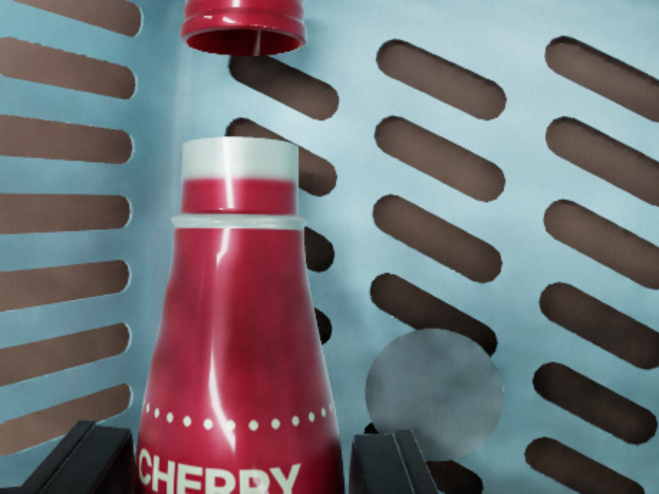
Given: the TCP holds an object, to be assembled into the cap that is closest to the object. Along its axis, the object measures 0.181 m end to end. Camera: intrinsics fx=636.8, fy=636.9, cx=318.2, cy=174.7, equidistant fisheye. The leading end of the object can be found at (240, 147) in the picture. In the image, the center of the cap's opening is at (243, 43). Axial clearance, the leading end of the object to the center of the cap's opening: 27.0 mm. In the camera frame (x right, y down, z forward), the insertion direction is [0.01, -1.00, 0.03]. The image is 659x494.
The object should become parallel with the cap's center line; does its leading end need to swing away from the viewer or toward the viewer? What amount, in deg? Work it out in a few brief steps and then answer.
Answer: Leading end at (240, 147)
50 mm back along its center line: (238, 350)
If it were straight, that would be at (240, 346)
The difference has a component of 3.9 px toward the viewer
At about 0.95 px/mm, that's 3.9 / 0.95 = 4.1 mm
Its rear end leans asin(4.1 / 50) = 5° that way, so its leading end points away from the viewer
Answer: 5 degrees toward

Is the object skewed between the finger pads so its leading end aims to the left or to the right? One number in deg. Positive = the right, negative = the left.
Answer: 0
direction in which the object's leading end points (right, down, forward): [0.01, -0.99, 0.11]
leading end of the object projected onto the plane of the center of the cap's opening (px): (242, 40)
